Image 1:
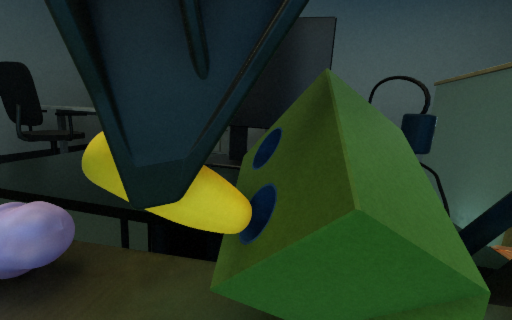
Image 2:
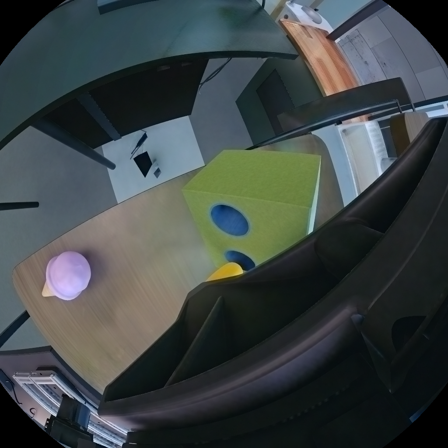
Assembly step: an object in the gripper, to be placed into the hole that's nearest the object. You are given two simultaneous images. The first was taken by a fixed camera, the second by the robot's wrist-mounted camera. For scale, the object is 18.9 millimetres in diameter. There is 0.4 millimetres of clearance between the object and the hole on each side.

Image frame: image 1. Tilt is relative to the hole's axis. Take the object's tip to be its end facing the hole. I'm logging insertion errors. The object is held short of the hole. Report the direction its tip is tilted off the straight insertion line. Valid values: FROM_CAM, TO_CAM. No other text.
TO_CAM

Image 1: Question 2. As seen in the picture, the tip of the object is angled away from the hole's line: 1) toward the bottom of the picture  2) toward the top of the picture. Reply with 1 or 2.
2

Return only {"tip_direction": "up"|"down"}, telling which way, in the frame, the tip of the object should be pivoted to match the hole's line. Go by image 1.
{"tip_direction": "down"}

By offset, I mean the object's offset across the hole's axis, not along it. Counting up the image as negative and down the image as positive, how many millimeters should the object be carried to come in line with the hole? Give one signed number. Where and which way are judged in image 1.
-3 mm

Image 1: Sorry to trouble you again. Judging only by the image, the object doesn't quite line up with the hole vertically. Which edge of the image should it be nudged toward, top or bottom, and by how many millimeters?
Top, 3 mm

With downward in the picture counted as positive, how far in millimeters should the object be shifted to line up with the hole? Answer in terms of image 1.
-3 mm
